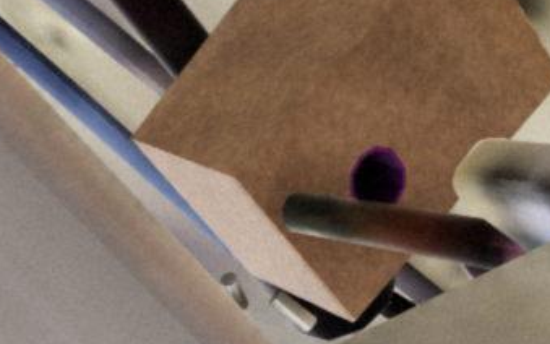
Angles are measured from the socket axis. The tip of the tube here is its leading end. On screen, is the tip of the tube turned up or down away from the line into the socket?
down

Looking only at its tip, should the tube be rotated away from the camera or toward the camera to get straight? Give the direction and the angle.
Toward the camera, 2°

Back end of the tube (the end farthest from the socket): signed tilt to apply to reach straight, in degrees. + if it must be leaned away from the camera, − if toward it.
2°

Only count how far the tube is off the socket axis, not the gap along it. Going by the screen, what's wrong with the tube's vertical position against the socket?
It's low

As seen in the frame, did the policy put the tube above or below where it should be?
Below

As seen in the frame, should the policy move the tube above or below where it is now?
Above

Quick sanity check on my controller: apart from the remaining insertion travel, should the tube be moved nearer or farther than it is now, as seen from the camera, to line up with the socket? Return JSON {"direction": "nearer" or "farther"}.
{"direction": "farther"}
